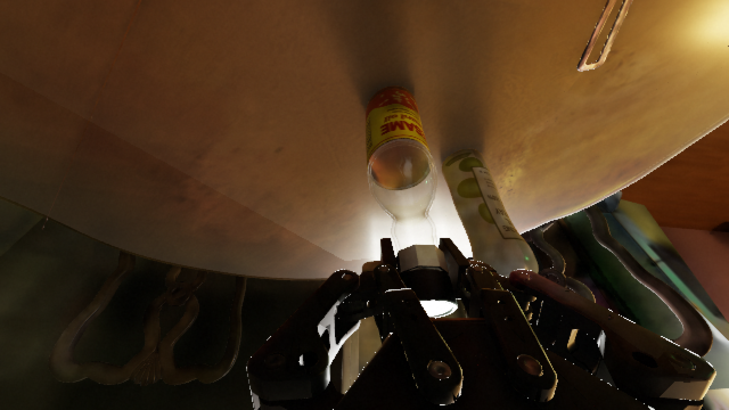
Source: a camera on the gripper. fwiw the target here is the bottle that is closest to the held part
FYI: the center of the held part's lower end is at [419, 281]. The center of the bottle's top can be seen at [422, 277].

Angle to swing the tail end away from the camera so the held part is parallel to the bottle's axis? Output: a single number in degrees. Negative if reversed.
-1
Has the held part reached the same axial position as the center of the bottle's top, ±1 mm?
Yes
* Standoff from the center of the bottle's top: 1 mm
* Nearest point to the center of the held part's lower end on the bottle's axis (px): [422, 278]
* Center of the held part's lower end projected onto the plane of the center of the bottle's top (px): [419, 280]
